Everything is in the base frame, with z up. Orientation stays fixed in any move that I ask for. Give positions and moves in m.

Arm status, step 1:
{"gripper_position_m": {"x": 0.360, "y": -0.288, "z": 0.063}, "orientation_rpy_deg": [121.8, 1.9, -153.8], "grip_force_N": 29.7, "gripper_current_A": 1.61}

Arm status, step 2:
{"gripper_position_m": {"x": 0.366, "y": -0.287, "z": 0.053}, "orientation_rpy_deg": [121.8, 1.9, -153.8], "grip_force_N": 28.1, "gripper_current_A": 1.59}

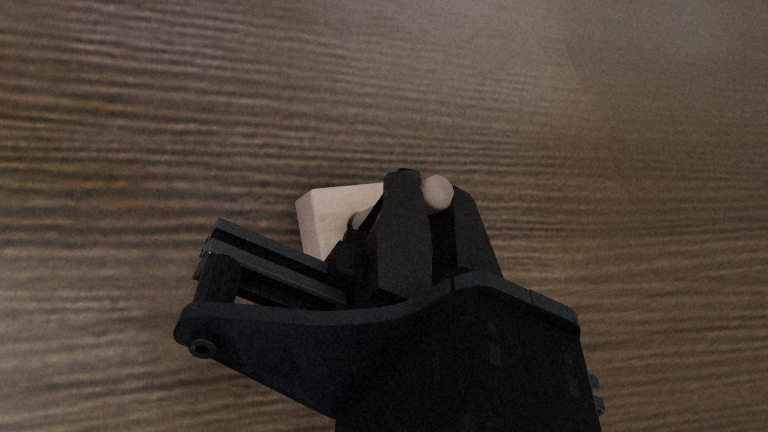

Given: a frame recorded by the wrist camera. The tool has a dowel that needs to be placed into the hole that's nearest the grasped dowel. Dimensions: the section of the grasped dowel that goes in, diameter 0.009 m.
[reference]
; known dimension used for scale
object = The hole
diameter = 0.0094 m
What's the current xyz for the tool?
{"x": 0.366, "y": -0.287, "z": 0.053}
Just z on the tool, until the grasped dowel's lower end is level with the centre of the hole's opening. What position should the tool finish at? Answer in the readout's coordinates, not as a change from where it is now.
{"x": 0.366, "y": -0.287, "z": 0.050}
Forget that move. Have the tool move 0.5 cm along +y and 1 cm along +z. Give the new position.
{"x": 0.366, "y": -0.282, "z": 0.063}
